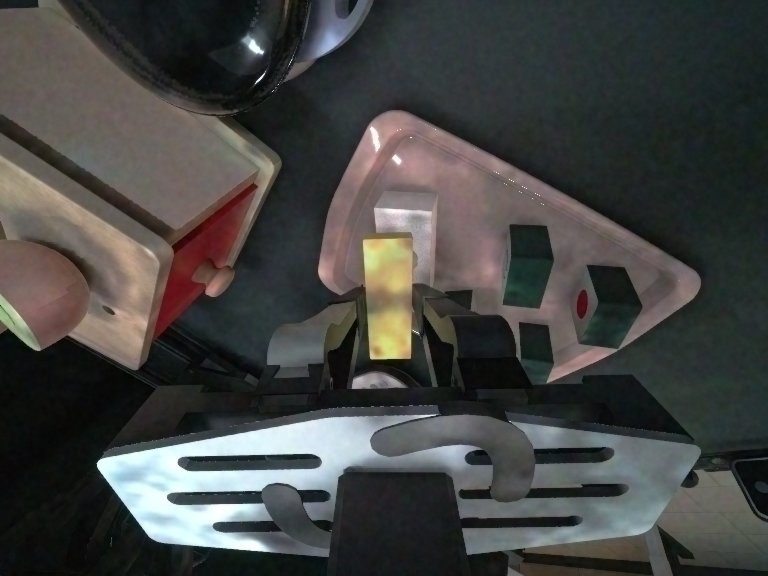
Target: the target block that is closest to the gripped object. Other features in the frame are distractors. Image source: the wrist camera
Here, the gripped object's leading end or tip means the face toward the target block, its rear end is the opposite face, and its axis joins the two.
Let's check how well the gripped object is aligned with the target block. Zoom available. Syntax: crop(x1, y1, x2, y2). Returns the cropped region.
crop(310, 220, 480, 390)
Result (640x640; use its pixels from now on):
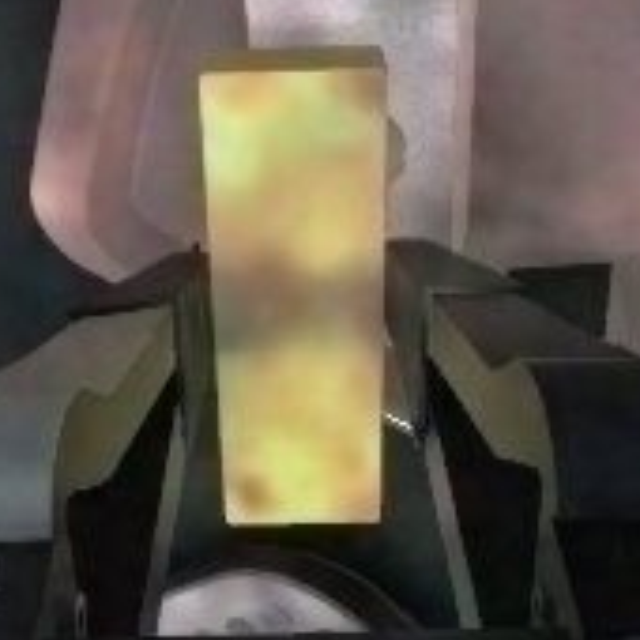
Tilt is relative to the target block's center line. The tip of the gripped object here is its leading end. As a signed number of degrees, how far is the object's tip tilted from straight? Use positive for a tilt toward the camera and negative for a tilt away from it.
-17°
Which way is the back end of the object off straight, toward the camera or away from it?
Toward the camera, by 17°.
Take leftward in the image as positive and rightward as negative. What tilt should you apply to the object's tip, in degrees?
-10°
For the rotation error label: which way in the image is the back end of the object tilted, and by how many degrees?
Right, 10°
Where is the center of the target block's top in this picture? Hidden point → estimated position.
(350, 149)
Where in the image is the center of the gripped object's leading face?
(298, 287)
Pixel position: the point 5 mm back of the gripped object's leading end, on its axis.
(298, 304)
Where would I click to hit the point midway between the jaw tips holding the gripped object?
(297, 275)
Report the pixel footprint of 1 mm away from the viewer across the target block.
4.6
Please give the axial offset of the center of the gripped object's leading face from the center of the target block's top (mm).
35.9 mm
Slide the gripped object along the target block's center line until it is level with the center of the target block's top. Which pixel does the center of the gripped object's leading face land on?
(349, 148)
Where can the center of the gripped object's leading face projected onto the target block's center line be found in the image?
(299, 289)
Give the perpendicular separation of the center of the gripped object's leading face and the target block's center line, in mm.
0.3 mm
